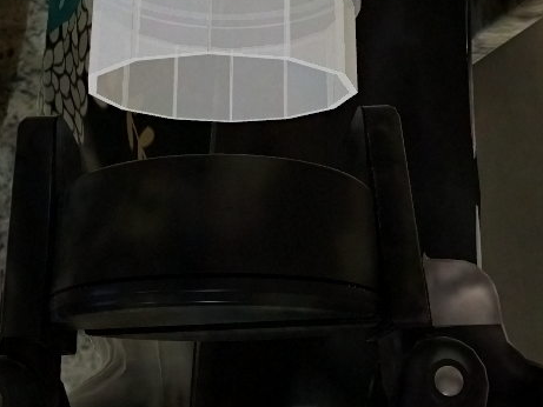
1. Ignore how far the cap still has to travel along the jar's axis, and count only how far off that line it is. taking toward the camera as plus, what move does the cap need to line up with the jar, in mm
+3 mm

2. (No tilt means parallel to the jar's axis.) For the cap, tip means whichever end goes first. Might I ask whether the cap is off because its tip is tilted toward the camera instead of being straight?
No

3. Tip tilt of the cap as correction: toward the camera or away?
As correction, the tip should be tilted 9.6° toward the camera.
